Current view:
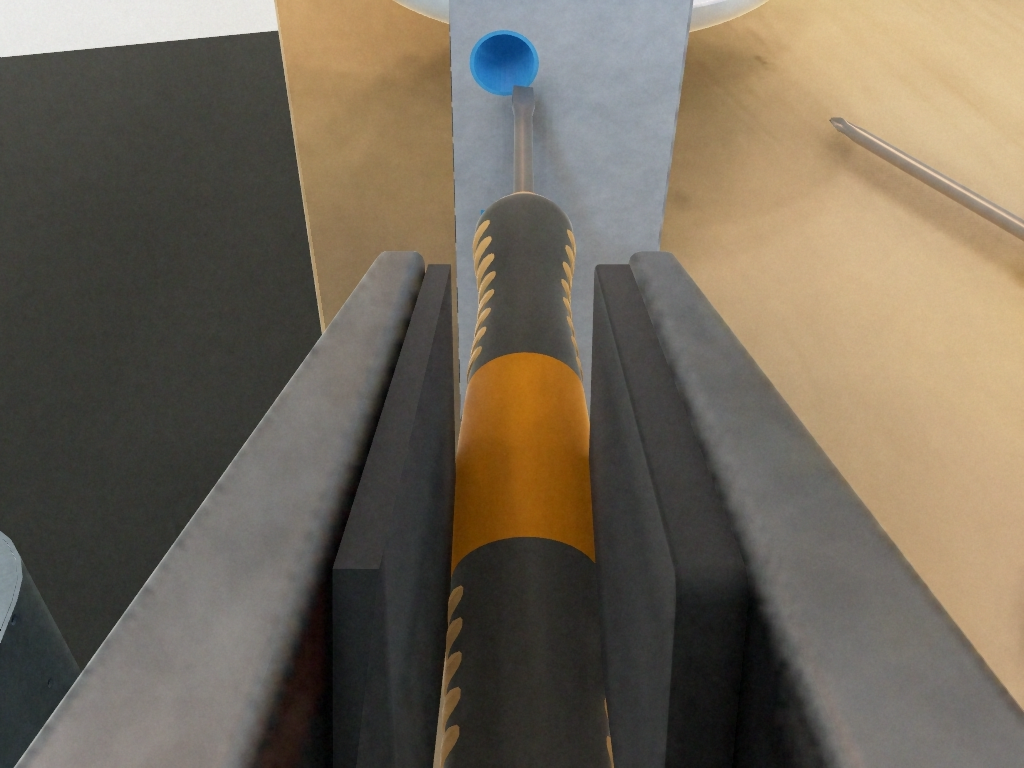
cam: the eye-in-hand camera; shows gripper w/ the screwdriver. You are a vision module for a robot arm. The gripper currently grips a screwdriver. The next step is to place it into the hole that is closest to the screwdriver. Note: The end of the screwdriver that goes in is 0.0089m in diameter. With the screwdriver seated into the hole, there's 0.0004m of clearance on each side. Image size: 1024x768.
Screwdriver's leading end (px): [523, 88]
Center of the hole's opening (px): [504, 63]
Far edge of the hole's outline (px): [503, 91]
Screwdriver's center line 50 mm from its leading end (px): [525, 273]
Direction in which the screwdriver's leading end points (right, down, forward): [0.00, -0.67, 0.74]
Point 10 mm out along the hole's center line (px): [503, 93]
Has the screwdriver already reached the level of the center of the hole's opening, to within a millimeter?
No
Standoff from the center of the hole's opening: 3 mm
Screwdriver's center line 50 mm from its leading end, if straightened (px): [521, 278]
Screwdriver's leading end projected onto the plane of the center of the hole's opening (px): [523, 78]
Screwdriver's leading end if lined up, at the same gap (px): [503, 73]
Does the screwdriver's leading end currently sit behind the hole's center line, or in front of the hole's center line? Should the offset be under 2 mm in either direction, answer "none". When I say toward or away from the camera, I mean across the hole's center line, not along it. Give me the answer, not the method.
Behind
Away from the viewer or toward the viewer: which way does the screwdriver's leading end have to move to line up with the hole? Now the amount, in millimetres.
Toward, 3 mm
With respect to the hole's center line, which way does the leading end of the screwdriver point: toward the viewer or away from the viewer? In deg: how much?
Away, 1°
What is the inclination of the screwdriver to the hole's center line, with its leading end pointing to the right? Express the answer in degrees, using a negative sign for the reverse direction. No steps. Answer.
-1
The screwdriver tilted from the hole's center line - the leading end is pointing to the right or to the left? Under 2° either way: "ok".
ok
